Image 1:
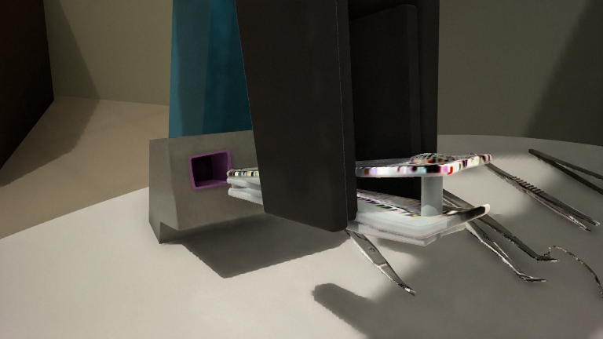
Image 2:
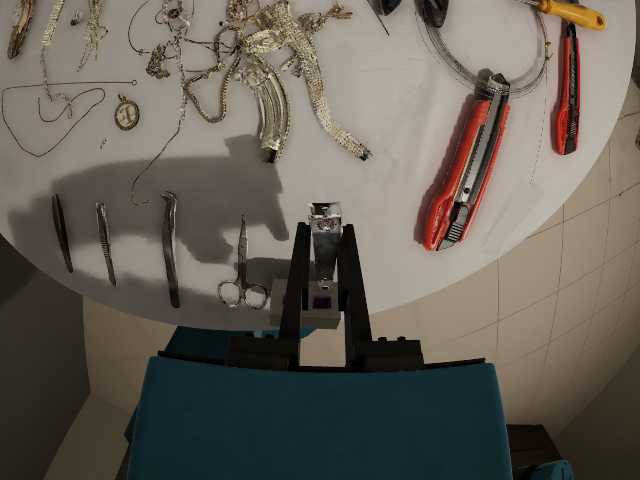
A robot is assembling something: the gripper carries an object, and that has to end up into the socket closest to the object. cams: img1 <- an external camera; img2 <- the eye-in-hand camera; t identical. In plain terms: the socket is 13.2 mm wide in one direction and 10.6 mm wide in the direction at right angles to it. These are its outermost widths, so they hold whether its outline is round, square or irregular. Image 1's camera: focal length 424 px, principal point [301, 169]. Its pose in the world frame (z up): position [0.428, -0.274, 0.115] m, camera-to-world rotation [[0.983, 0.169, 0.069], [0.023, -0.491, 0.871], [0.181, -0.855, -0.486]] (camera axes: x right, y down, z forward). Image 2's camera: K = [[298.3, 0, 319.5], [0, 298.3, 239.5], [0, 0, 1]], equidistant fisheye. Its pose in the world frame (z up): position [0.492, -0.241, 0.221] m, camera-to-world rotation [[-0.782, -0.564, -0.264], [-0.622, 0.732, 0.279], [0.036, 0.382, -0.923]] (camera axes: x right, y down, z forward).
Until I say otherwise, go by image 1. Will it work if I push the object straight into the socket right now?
Not yet. Tilt the object's back end 6° toward the viewer, pivoting on its leading end. Roll it 3° anticlockwise, as seen from its back end. Move the object 2.8 mm toward the top of the picture. Then push it straight in.
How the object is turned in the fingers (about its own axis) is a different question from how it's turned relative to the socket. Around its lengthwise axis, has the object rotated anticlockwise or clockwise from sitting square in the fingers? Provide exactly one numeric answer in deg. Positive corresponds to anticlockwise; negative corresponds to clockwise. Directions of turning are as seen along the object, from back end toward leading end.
-2
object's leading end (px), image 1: [234, 180]
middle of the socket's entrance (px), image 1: [211, 169]
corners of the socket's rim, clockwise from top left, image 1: [190, 156], [227, 151], [230, 181], [194, 187]
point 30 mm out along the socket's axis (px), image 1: [249, 172]
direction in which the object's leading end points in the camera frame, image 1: [-0.62, -0.03, 0.78]
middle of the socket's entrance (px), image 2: [322, 302]
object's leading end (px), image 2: [325, 286]
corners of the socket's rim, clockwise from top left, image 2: [313, 295], [331, 296], [331, 309], [313, 308]
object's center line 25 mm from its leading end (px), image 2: [325, 266]
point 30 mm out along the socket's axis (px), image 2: [327, 281]
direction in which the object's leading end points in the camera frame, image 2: [0.00, 0.64, 0.77]
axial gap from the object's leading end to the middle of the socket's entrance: 18.8 mm
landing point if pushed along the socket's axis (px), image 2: [322, 299]
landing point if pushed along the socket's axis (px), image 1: [212, 177]
